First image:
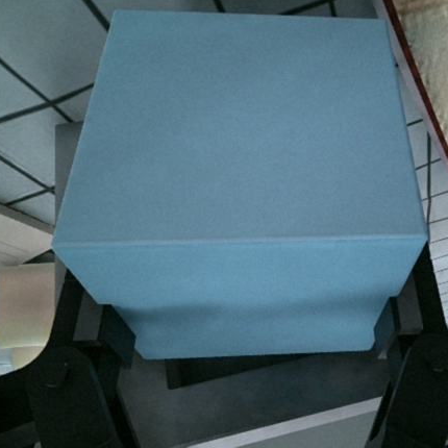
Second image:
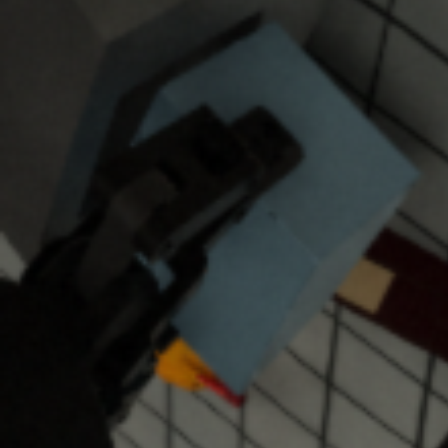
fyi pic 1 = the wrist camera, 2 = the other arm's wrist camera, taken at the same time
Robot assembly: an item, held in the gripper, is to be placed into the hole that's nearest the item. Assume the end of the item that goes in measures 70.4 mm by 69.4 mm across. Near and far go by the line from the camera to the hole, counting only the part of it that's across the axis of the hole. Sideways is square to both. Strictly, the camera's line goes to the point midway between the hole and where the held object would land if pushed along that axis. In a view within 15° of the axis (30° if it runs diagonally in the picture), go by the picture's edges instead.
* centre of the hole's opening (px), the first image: (258, 265)
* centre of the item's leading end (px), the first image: (259, 258)
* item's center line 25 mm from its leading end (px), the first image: (256, 219)
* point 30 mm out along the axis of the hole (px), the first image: (255, 226)
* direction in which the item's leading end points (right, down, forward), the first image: [-0.05, 0.54, 0.84]
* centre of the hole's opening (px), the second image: (169, 113)
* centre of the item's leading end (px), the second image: (178, 122)
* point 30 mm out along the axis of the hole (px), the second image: (226, 184)
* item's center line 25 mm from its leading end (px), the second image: (229, 179)
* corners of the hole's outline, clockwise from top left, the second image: (121, 92), (269, 4), (209, 130), (75, 222)
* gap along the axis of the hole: 4 mm
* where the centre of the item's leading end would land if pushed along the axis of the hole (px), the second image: (170, 112)
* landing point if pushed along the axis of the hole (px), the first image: (259, 263)
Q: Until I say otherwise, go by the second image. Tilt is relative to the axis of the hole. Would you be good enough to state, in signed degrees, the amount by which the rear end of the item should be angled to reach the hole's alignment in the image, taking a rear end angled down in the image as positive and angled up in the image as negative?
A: +3.1°
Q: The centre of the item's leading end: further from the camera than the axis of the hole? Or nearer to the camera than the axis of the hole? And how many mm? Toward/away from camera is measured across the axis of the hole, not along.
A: 1 mm further
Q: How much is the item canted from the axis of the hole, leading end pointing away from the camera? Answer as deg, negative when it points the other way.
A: -2.9
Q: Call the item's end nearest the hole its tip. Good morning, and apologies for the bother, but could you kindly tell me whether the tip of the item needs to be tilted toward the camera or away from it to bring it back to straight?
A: Away
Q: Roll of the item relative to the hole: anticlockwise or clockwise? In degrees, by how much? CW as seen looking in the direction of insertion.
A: 11.4° clockwise
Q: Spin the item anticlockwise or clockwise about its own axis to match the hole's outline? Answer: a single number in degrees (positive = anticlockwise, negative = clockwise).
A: +11.4
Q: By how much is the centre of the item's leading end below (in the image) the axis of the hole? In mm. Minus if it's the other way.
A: 0
